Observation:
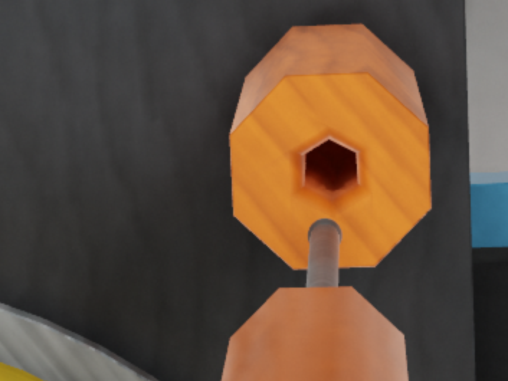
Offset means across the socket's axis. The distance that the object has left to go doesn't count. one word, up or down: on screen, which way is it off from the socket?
down
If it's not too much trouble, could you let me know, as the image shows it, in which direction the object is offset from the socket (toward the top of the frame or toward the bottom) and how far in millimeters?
Toward the bottom of the frame, 4 mm
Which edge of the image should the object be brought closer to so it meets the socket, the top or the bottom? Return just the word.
top
